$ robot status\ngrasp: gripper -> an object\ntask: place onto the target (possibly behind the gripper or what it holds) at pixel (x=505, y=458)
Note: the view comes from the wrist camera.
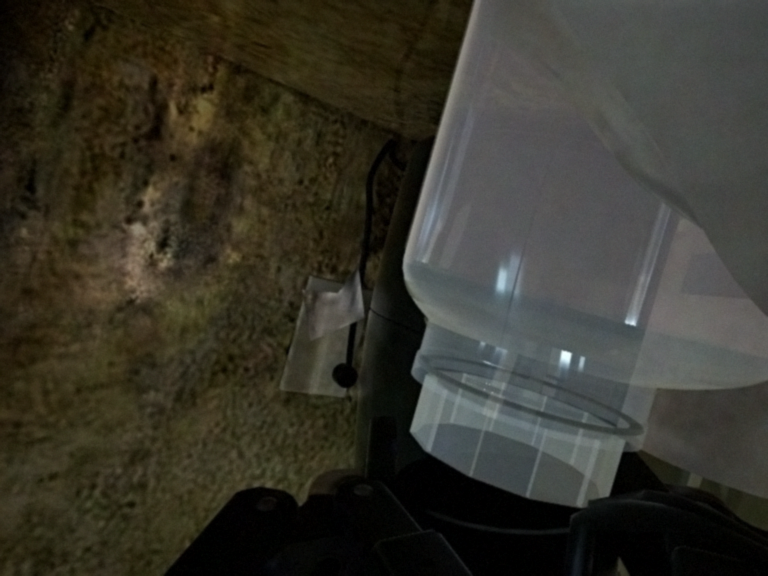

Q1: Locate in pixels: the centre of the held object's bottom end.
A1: [501, 485]

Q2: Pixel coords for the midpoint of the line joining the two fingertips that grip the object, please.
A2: [489, 445]

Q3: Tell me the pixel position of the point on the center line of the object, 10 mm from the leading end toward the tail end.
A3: [500, 524]

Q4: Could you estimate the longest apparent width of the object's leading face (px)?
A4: 229

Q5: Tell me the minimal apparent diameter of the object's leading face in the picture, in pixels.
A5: 80

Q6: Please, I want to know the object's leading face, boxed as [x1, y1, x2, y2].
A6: [392, 451, 620, 534]

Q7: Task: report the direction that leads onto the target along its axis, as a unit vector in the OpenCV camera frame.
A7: [0.27, -0.96, -0.04]

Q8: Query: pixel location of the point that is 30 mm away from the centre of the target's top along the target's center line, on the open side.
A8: [472, 572]

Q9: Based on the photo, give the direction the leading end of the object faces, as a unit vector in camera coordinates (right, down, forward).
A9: [0.02, -1.00, -0.02]

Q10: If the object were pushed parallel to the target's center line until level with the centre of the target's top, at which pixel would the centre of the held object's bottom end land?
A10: [510, 457]

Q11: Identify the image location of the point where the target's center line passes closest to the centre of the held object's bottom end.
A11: [497, 487]

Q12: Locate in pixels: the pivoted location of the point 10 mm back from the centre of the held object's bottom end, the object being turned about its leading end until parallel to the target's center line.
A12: [491, 522]

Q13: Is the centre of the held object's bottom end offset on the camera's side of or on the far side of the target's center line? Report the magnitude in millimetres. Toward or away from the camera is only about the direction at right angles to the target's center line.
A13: 2.7 mm to the far side

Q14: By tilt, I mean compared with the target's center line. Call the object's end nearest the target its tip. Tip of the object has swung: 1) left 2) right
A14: 1
